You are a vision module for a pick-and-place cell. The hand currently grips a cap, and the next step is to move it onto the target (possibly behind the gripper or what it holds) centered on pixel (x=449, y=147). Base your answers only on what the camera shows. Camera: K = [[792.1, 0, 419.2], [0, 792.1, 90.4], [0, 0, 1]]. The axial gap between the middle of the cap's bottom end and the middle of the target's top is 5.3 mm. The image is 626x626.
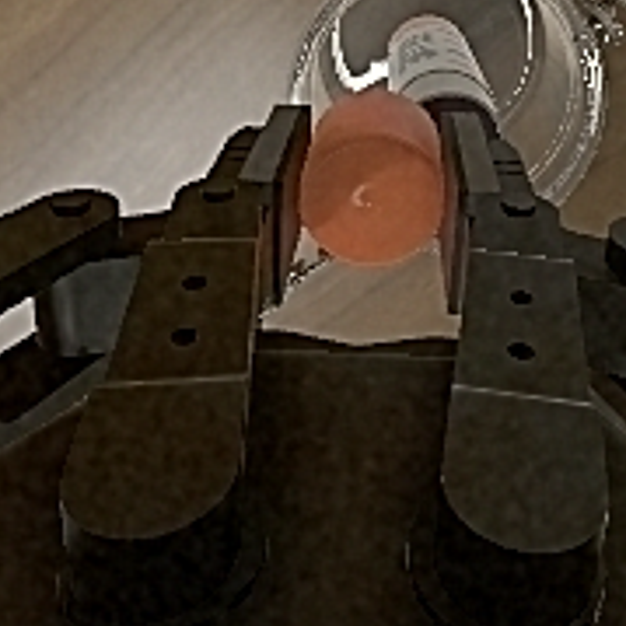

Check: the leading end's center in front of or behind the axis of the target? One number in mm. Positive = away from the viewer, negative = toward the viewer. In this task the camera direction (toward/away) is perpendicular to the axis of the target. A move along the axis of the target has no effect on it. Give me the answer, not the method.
-2.7
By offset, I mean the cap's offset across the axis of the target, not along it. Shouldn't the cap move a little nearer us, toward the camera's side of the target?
No
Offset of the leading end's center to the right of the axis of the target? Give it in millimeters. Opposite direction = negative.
-15.6
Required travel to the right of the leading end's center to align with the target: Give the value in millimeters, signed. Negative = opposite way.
15.6
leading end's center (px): x=375, y=150
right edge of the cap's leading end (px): x=440, y=144
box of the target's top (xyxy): [391, 91, 506, 200]
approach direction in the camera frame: [-0.04, -0.25, 0.97]
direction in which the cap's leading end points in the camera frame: [-0.02, -0.32, 0.95]
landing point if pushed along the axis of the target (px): x=376, y=142
